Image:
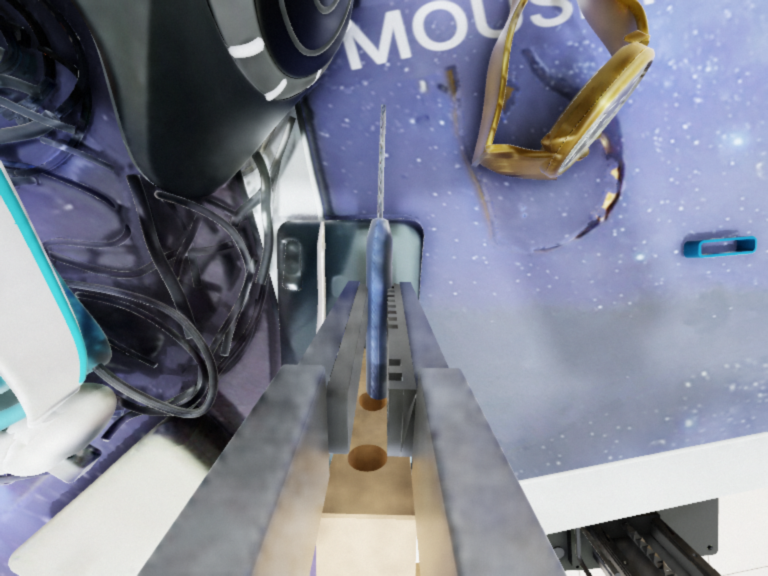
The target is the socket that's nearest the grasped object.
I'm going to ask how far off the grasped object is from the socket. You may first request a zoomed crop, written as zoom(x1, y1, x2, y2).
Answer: zoom(260, 220, 510, 470)
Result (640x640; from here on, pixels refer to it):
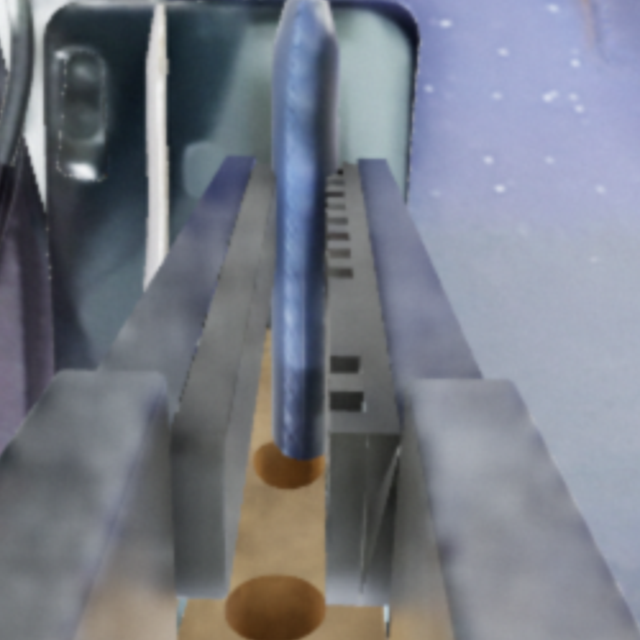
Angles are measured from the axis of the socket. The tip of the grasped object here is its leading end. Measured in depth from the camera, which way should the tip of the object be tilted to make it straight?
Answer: Toward the camera
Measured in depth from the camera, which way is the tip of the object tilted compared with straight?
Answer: Away from the camera
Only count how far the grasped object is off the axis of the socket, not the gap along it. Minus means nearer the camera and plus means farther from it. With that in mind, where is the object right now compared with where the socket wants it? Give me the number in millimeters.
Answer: -4.7 mm
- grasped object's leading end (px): [304, 438]
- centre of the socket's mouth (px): [289, 462]
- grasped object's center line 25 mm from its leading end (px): [306, 247]
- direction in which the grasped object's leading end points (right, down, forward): [-0.01, 0.99, 0.17]
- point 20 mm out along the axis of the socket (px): [291, 316]
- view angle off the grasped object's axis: 61°
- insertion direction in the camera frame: [-0.02, 0.99, 0.11]
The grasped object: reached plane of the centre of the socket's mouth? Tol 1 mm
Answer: no
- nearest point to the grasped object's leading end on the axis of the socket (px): [290, 422]
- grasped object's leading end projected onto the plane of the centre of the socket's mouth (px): [303, 480]
